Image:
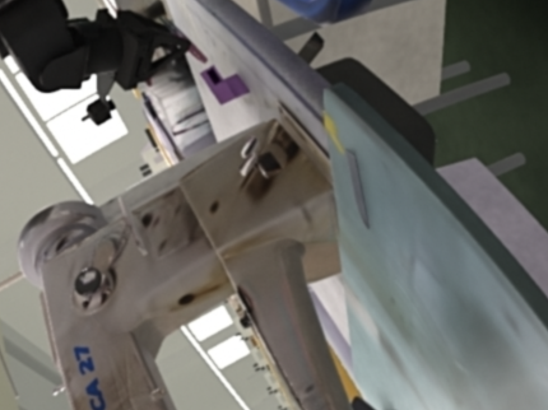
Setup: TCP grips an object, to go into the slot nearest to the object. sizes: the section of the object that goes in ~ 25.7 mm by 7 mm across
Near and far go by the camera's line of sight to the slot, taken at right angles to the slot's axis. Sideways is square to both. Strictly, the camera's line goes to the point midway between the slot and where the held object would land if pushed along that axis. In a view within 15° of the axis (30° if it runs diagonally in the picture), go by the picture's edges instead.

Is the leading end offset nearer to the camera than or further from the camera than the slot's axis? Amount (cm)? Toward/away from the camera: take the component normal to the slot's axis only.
Unclear from this view: somewhere between 0.10 cm further and 1.20 cm further. I'd look again from closer, or from another side.
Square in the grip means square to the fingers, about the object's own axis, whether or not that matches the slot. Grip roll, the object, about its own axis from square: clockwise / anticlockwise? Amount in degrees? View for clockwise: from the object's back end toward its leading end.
7 deg anticlockwise
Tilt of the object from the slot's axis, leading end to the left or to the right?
right
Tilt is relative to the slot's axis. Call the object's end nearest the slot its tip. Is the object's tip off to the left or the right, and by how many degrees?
The right, 7°
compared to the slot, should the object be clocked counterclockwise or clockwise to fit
clockwise
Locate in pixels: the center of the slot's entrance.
(213, 76)
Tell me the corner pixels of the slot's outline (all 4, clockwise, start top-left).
(206, 72), (213, 68), (220, 80), (214, 84)
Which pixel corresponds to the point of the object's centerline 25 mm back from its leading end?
(194, 51)
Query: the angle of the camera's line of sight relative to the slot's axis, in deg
45
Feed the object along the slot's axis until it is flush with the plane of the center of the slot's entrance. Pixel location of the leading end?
(213, 75)
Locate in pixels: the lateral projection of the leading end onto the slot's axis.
(204, 61)
